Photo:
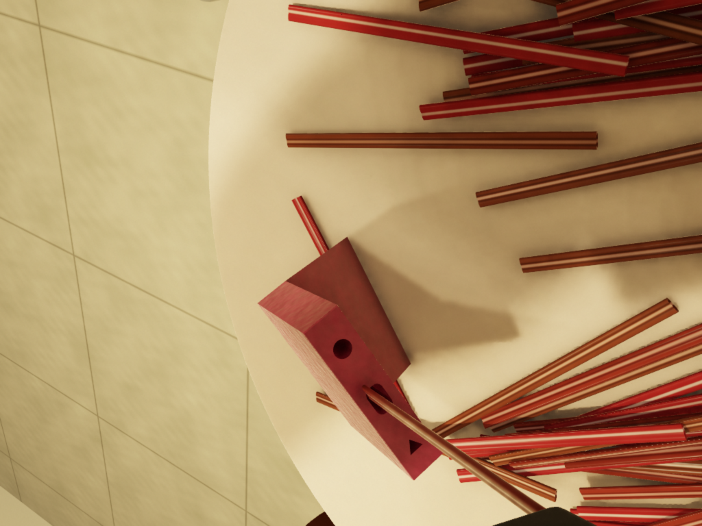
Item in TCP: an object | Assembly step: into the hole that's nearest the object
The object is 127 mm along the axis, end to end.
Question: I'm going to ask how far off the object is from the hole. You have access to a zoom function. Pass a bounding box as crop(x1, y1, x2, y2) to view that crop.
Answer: crop(320, 340, 430, 450)
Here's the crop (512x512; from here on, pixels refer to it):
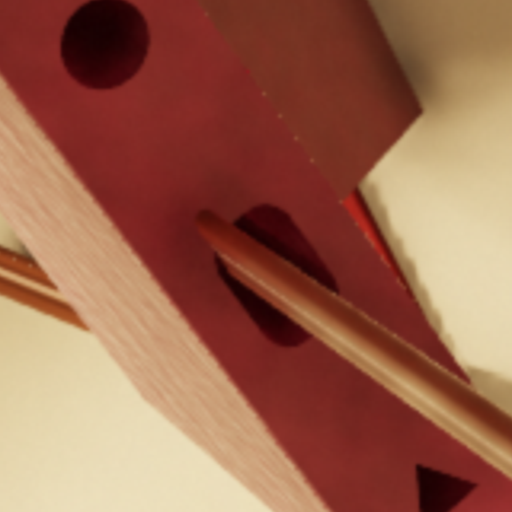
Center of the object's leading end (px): (225, 245)
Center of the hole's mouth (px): (277, 276)
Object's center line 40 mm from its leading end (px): (450, 404)
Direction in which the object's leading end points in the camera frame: [-0.29, -0.04, 0.96]
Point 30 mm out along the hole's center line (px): (483, 421)
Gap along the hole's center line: 1.0 mm
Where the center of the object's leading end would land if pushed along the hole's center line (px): (219, 241)

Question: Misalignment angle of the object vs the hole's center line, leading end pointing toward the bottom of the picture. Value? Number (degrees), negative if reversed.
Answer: 4

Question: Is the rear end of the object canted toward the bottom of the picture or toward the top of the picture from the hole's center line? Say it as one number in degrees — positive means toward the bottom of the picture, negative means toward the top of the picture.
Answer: -4

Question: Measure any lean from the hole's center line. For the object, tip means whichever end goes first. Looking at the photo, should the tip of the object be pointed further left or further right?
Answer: It should be pointed further left.

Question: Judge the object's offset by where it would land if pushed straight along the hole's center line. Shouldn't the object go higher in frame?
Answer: No

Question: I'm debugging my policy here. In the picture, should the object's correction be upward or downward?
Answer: Downward

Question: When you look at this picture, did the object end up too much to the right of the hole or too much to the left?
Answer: left

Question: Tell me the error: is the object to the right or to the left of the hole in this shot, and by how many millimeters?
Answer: To the left, 4.4 millimeters
